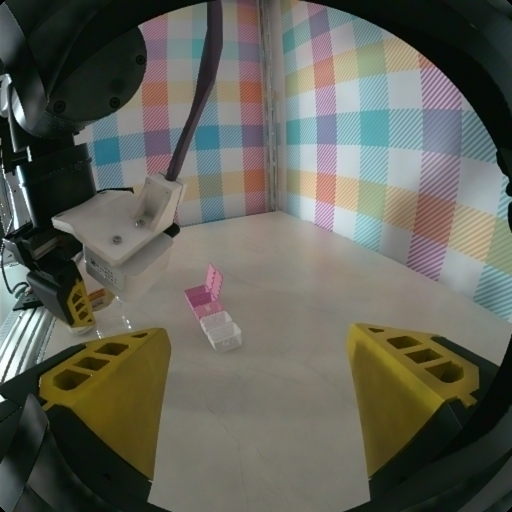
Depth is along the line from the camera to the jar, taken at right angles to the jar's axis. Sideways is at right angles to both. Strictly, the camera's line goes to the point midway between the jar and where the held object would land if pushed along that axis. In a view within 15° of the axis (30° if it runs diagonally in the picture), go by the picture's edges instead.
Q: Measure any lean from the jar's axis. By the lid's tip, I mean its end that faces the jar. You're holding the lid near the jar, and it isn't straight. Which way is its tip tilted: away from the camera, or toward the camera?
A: away

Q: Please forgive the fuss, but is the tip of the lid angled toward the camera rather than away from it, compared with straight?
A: No

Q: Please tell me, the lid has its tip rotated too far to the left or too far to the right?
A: Too far to the right.

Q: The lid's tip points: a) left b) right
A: b
